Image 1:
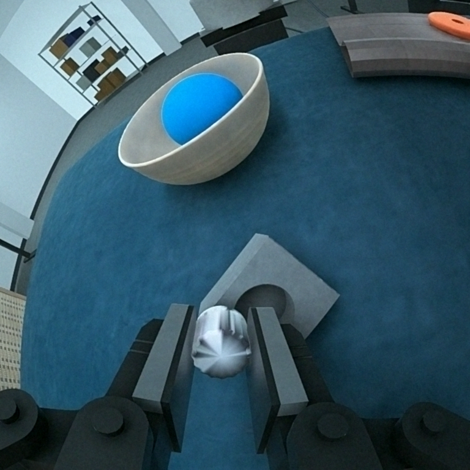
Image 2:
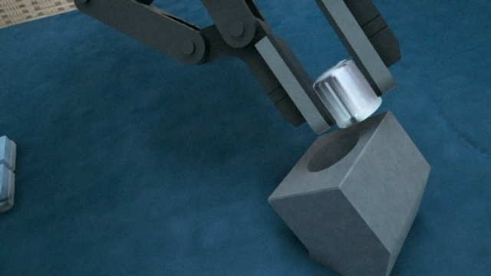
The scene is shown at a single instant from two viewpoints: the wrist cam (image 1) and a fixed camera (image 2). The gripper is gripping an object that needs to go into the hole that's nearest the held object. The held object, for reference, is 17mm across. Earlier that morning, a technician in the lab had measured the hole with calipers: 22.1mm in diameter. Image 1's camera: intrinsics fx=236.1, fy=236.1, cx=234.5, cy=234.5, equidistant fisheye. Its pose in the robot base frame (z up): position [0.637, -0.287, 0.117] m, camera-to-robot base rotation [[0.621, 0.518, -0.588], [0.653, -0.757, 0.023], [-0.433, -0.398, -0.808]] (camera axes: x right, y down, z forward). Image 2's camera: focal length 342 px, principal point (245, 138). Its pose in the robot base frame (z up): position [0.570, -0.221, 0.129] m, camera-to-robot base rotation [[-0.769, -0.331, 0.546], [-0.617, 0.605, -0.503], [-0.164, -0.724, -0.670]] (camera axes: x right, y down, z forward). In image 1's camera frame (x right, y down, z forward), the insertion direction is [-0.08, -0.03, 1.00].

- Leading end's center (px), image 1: (221, 330)
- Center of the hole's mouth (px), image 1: (264, 314)
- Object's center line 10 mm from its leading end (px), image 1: (221, 343)
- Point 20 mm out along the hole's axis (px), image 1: (278, 339)
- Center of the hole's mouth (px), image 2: (332, 151)
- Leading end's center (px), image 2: (359, 112)
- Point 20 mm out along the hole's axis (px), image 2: (299, 108)
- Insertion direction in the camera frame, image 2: [0.63, 0.77, 0.15]
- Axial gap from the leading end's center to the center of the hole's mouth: 6 mm
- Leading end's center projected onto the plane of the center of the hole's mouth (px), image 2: (368, 125)
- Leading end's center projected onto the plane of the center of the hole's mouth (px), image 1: (220, 323)
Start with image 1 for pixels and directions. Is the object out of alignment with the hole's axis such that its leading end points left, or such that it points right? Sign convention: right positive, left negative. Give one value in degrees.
0
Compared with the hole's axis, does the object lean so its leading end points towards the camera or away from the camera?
Away
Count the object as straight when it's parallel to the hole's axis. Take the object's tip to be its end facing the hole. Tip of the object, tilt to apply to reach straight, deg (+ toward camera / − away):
2°
